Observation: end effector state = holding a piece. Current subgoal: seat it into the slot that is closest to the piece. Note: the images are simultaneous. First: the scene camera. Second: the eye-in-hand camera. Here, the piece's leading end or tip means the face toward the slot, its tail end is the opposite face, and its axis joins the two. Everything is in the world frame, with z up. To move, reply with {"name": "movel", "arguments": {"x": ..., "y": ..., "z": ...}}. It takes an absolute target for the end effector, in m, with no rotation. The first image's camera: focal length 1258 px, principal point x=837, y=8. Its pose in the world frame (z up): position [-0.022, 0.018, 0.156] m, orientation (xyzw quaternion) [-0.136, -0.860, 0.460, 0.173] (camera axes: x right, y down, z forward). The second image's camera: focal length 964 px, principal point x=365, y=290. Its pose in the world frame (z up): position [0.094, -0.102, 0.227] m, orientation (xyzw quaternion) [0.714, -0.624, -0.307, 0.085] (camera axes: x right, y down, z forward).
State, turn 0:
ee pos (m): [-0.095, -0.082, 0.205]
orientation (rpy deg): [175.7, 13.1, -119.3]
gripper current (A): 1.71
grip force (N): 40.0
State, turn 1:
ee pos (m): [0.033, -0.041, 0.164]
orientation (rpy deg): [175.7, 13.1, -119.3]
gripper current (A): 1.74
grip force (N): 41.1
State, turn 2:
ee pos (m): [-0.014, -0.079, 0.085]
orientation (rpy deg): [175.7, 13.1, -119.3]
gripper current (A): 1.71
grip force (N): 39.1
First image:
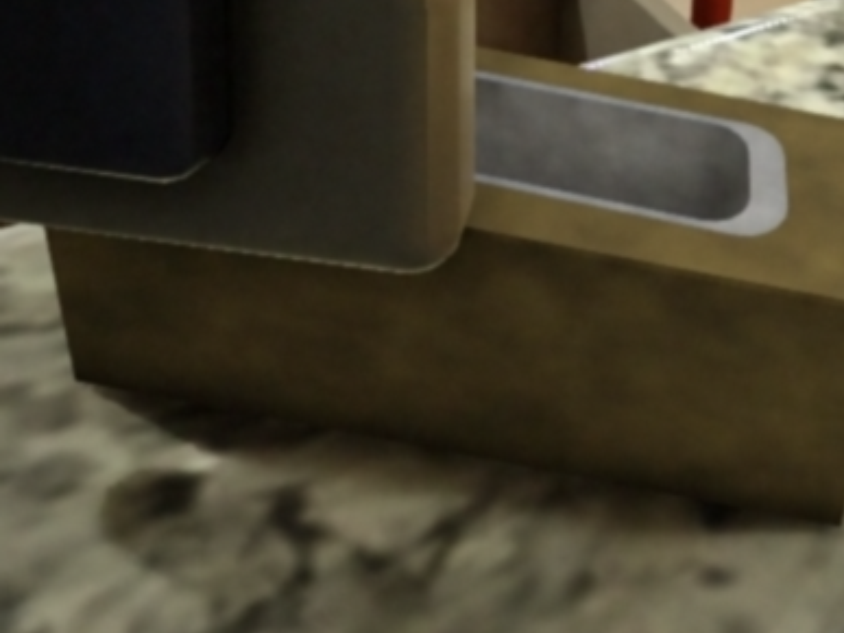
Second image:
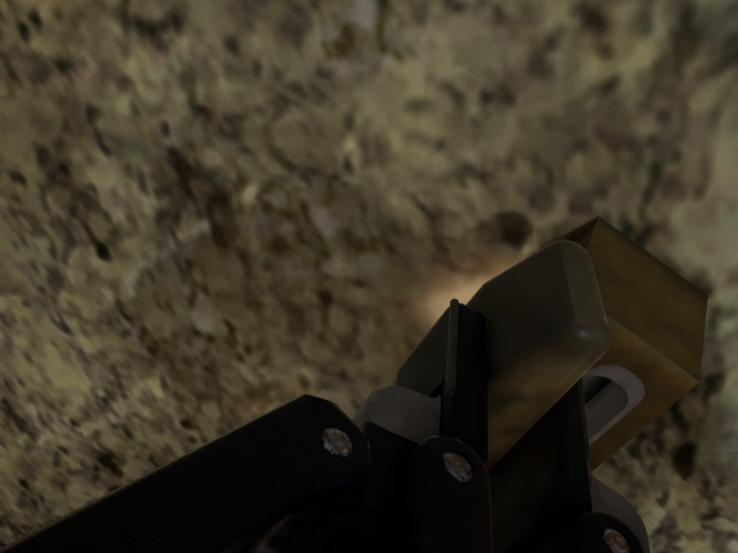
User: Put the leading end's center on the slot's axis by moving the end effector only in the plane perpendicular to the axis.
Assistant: {"name": "movel", "arguments": {"x": -0.044, "y": -0.090, "z": 0.085}}
